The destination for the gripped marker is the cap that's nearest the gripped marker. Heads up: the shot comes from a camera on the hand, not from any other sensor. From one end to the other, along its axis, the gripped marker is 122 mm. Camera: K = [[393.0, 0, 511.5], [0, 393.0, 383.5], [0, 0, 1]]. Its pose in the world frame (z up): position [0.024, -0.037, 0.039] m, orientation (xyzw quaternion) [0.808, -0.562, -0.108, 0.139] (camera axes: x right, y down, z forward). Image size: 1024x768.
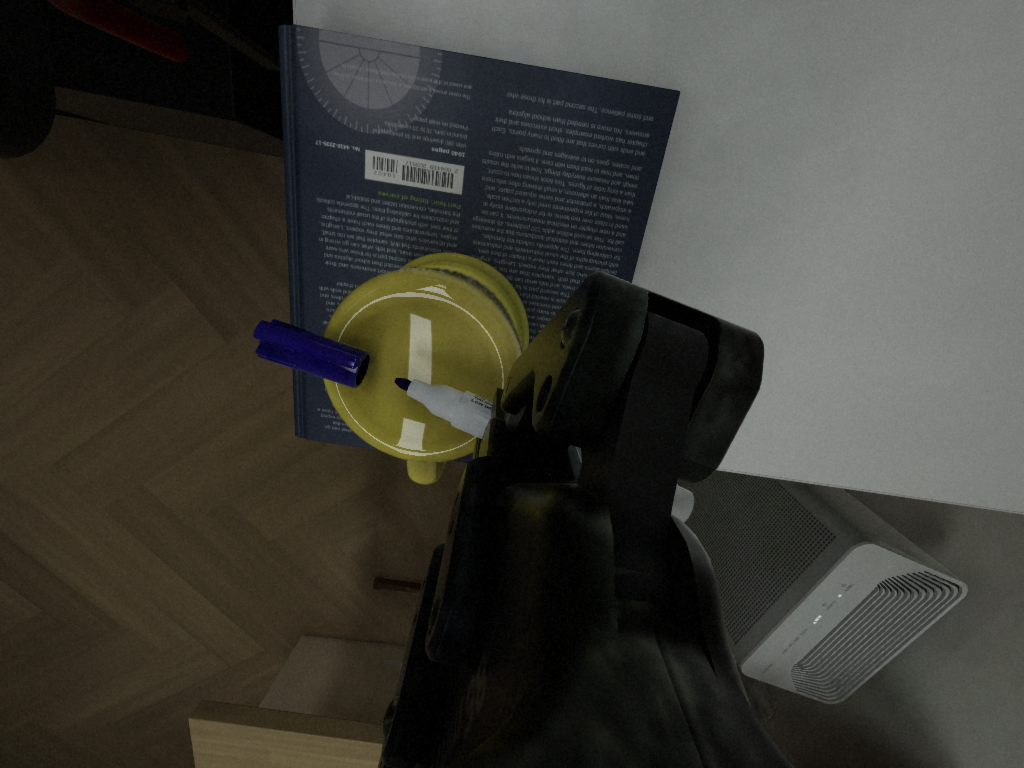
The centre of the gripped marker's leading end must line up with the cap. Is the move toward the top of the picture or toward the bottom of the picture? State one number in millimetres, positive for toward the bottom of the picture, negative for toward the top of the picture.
+0.4
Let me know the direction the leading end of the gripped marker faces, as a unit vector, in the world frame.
[0.00, 0.98, -0.20]
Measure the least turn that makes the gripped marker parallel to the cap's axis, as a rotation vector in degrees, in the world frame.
[13, 0, 0]
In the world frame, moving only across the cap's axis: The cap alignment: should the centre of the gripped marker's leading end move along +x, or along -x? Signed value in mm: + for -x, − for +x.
+1.0
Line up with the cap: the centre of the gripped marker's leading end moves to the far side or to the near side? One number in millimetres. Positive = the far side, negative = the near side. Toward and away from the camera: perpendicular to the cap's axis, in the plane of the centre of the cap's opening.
+1.6
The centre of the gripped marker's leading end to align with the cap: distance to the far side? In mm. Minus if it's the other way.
+1.6
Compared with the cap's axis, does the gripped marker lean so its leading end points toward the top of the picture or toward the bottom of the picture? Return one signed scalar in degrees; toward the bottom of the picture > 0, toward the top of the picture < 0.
-5
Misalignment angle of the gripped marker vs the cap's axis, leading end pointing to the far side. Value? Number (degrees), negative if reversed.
+11
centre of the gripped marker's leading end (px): (394, 379)
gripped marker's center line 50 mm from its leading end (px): (509, 430)
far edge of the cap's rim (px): (366, 371)
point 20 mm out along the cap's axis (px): (411, 386)
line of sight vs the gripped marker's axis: 70°
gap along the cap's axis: 13.2 mm
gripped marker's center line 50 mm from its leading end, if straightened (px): (512, 418)
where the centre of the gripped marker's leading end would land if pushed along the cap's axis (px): (362, 368)
